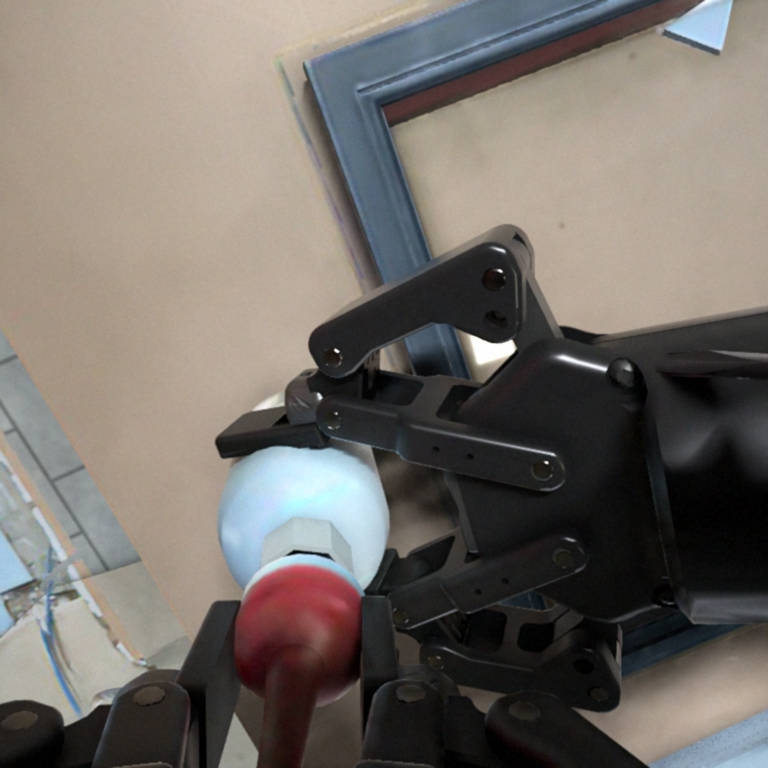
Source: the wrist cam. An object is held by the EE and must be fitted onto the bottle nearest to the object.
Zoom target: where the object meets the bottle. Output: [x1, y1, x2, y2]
[80, 400, 440, 760]
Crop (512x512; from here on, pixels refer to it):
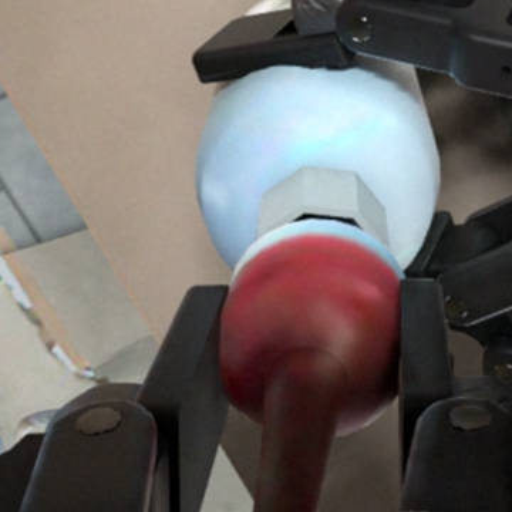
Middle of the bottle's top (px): x=319, y=268
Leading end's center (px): x=319, y=300
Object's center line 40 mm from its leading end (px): x=295, y=460
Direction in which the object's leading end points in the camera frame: [-0.04, -0.19, 0.98]
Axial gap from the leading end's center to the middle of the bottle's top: 6 mm
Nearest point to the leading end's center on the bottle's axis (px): x=319, y=289
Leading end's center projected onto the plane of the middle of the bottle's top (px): x=319, y=278
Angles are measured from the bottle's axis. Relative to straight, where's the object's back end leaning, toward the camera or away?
It's leaning toward the camera.
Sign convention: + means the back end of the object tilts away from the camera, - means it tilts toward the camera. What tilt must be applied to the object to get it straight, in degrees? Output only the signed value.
+4
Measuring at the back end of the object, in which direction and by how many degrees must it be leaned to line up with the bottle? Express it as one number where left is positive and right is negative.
-5°
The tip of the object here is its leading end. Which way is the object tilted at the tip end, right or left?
Right
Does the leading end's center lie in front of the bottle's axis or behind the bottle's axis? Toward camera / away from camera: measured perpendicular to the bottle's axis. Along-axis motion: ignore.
Behind
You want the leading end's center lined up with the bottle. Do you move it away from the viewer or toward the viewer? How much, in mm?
Toward, 2 mm
